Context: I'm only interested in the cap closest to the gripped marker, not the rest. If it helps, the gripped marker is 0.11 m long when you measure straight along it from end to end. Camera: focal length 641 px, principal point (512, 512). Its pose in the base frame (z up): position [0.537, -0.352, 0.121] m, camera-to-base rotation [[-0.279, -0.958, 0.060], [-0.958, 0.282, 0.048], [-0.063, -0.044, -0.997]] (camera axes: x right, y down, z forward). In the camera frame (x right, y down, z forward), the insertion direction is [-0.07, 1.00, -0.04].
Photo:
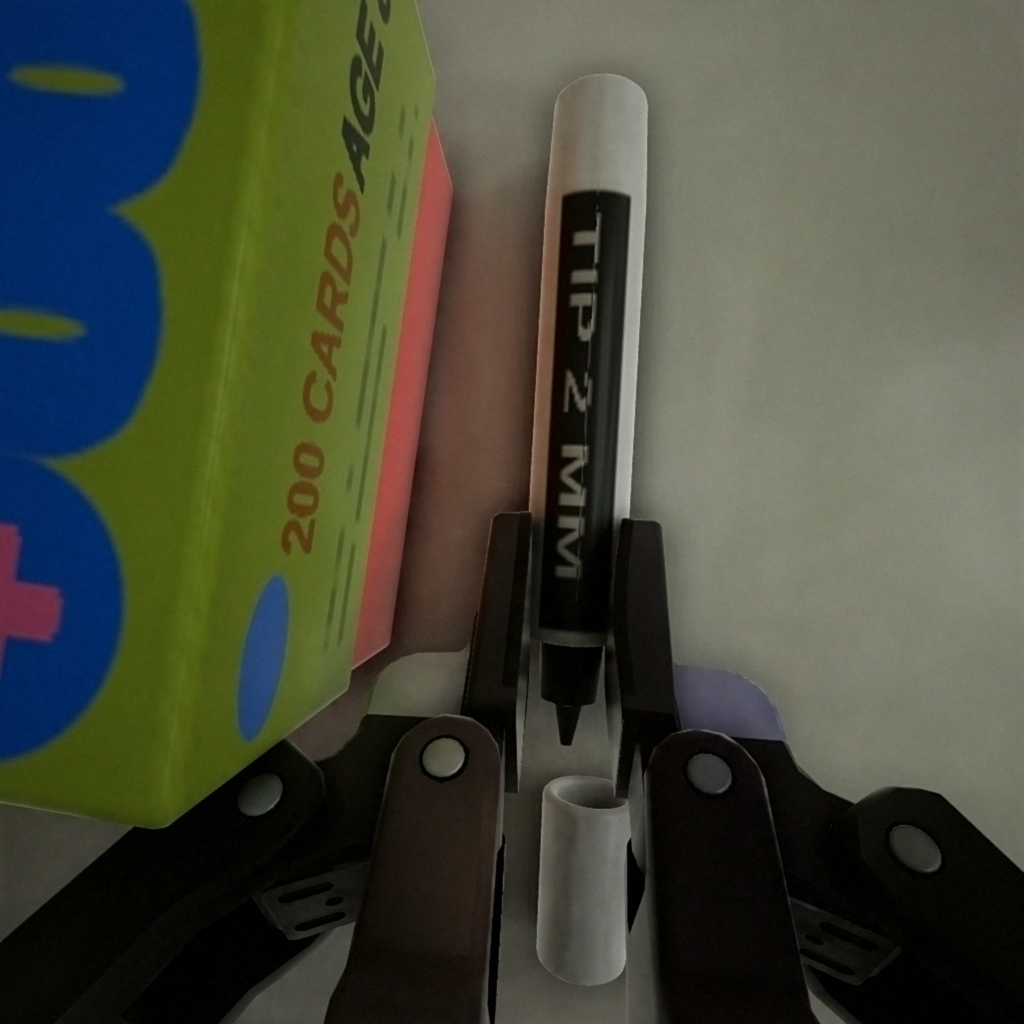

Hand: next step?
Tilt the gripped marker's tail end 2° away from the viewer, pivoting on its leading end. Move the gripped marker 4.8 mm to the right and 1.7 mm away from the viewer. Then slide it straight in.
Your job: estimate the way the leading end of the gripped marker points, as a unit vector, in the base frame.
[-0.94, 0.33, -0.04]
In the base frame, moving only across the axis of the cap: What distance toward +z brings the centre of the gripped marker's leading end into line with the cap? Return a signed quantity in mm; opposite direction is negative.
-1.3
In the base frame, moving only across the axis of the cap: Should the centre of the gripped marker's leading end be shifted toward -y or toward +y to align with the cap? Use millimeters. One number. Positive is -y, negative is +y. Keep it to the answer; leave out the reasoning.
4.6
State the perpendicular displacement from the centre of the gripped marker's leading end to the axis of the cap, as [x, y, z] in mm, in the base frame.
[-1.7, -4.6, -1.3]
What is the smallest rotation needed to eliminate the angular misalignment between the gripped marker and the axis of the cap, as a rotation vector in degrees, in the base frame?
[1, 2, -1]
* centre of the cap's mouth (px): (591, 792)
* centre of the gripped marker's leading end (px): (566, 743)
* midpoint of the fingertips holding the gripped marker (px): (573, 558)
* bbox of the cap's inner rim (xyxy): [556, 778, 626, 807]
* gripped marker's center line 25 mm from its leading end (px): (574, 597)
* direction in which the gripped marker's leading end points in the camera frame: [-0.05, 1.00, 0.00]
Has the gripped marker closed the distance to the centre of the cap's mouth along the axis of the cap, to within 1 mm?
no
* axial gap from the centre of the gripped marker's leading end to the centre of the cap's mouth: 8.2 mm
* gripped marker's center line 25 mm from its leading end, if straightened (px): (576, 596)
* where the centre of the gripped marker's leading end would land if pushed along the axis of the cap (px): (562, 792)
